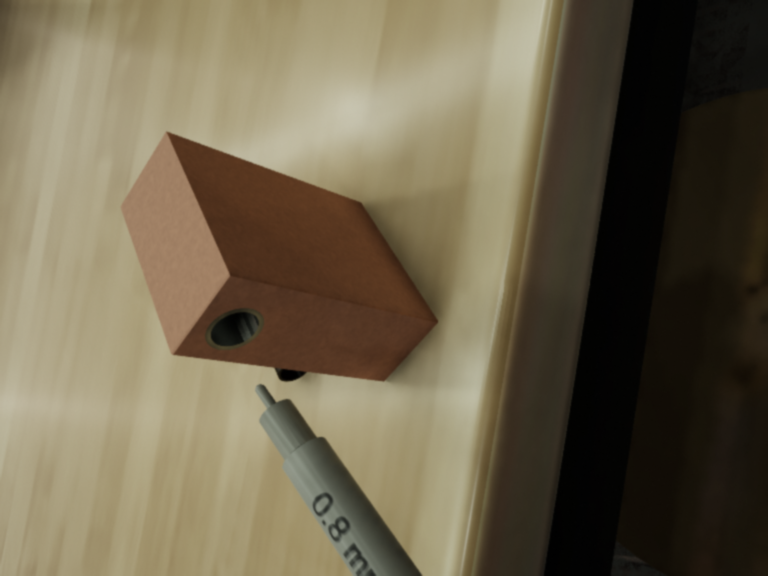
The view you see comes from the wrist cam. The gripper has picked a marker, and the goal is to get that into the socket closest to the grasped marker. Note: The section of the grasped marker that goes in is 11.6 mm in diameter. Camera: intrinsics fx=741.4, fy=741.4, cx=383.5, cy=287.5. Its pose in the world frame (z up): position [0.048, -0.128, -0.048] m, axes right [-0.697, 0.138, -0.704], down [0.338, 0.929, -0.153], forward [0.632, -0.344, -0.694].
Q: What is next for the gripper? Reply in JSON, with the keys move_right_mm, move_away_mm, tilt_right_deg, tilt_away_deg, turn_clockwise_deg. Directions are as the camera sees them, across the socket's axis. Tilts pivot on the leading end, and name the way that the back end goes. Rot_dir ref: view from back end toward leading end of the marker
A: {"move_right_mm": 0.2, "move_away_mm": 2.4, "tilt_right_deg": -10, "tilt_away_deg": -7, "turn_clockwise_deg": 0}
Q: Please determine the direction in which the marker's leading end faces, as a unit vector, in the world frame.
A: [0.45, -0.87, 0.21]
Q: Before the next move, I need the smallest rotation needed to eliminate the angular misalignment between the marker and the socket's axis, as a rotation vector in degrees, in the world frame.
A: [11, 5, -2]
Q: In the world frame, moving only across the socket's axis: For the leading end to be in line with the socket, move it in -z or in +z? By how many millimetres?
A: 1.8 mm -z
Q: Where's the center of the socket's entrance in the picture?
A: x=235, y=329
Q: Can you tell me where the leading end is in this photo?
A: x=257, y=385
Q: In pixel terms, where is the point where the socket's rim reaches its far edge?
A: x=240, y=343
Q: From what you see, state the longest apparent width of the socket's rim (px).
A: 51
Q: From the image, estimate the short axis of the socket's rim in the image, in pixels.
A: 30
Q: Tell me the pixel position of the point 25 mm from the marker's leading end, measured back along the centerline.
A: x=314, y=469
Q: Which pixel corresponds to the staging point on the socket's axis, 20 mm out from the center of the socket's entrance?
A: x=260, y=390
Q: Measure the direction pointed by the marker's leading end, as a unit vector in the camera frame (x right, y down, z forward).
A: [-0.58, -0.69, 0.44]
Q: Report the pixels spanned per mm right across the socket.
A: 4.0
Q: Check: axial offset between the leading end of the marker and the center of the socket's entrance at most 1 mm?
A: no
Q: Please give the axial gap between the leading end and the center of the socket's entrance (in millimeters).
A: 20.0
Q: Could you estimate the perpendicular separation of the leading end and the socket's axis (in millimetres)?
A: 2.4
